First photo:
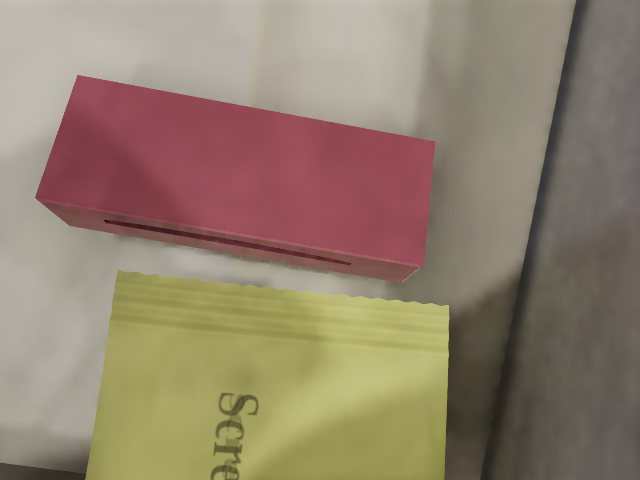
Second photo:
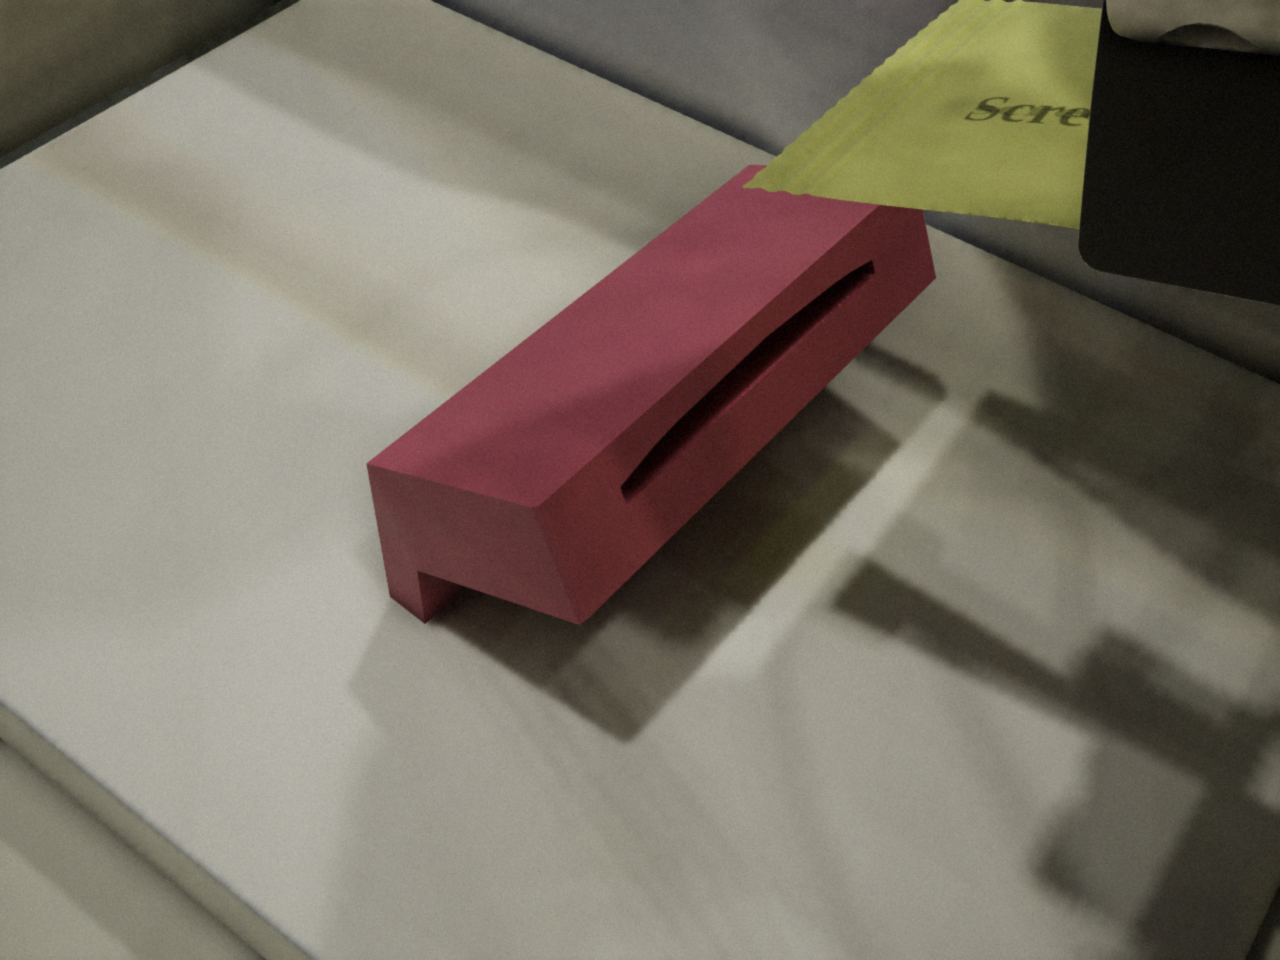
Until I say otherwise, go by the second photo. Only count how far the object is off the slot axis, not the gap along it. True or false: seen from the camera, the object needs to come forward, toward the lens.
False

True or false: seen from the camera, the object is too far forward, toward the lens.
True

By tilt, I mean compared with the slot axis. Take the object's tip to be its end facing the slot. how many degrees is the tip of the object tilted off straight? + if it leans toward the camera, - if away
+7.9°

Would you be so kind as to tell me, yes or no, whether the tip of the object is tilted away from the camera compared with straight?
No

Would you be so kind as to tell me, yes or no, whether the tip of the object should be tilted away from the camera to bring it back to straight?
Yes

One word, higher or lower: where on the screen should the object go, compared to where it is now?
lower

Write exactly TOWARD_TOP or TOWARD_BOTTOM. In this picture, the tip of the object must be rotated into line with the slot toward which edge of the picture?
TOWARD_BOTTOM
